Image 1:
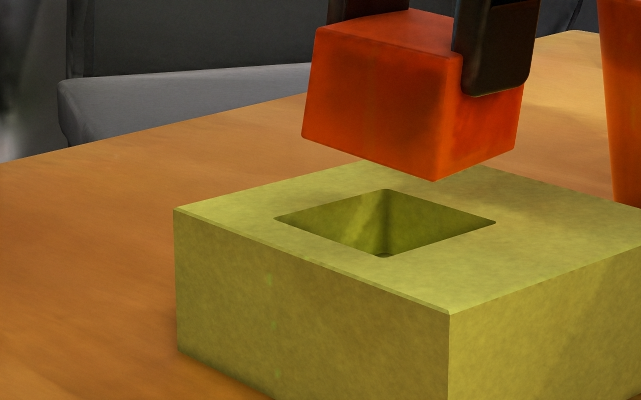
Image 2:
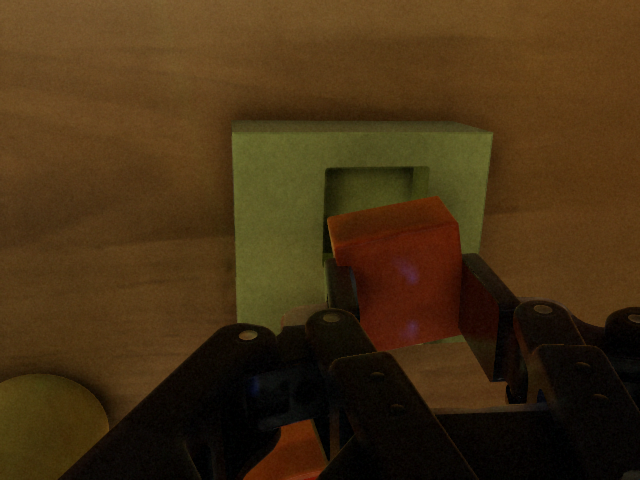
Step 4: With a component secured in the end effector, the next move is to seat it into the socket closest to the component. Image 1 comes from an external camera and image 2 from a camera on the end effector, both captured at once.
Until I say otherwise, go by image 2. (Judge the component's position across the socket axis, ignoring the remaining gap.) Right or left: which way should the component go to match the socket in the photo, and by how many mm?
Left, 0.9 mm
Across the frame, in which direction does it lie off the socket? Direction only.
right
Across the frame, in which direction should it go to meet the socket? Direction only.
left
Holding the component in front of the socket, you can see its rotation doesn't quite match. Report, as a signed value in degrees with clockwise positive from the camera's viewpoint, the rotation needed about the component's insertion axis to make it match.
+12 degrees
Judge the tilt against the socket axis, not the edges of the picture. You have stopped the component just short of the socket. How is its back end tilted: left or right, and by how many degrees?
Left, 7°
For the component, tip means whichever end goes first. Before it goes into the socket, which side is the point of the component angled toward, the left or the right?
It's angled toward the right.
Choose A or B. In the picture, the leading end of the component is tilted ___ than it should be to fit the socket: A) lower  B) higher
B
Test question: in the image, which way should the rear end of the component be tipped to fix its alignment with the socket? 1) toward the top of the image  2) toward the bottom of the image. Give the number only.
1
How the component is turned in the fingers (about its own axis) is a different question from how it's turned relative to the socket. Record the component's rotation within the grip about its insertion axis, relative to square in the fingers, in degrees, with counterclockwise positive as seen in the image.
+9°
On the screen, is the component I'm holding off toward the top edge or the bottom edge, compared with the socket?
bottom
